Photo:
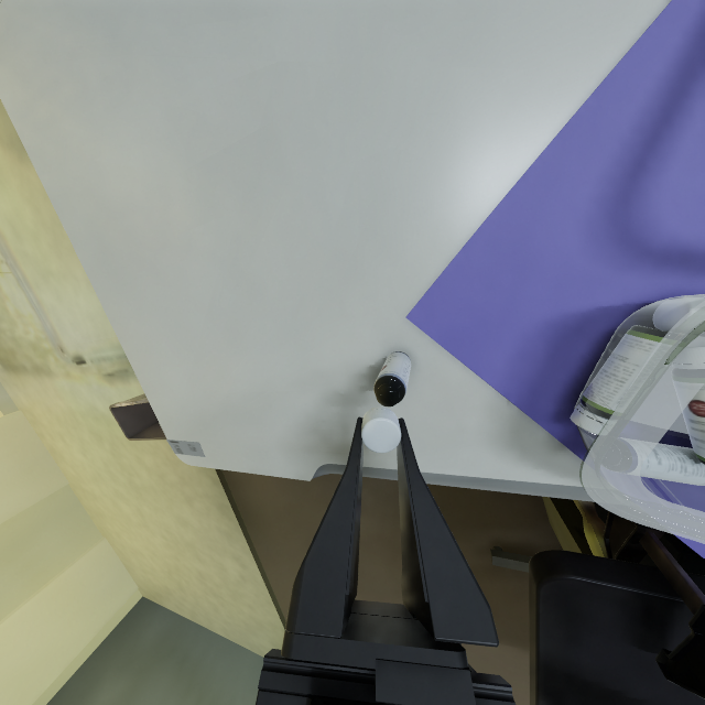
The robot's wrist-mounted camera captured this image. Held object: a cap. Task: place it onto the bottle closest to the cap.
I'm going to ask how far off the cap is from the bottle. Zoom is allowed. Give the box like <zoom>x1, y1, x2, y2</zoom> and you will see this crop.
<zoom>320, 350, 440, 470</zoom>
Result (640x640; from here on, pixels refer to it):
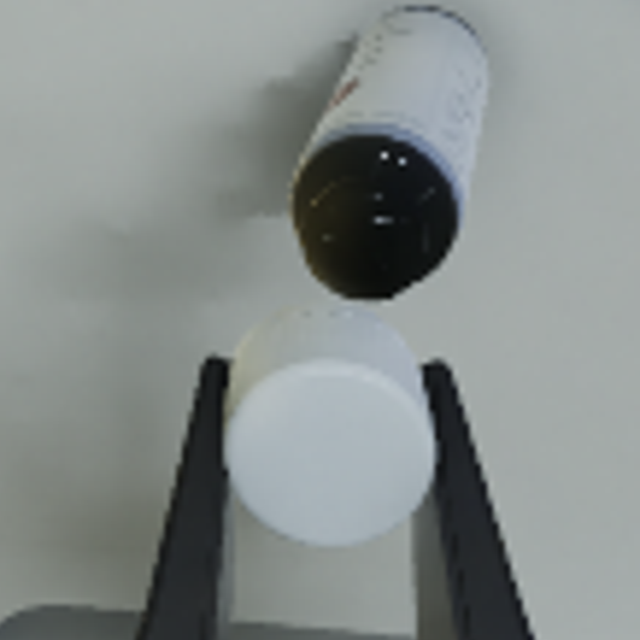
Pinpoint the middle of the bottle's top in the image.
x=360, y=248
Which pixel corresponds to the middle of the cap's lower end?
x=323, y=386
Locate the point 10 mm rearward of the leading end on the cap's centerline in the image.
x=327, y=438
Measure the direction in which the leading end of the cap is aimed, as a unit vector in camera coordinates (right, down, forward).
[0.08, -0.23, 0.97]
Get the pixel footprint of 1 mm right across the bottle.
7.8
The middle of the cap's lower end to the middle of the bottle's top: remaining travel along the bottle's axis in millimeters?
26.7 mm
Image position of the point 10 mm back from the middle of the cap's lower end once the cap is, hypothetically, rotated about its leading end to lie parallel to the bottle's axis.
x=304, y=444
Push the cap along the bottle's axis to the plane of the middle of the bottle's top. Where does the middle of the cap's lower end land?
x=362, y=264
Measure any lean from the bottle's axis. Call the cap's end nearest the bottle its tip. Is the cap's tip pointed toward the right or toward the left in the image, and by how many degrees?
Toward the left, 12°
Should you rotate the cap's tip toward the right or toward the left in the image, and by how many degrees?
Toward the right, 12°
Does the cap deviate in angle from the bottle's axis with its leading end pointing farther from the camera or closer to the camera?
farther
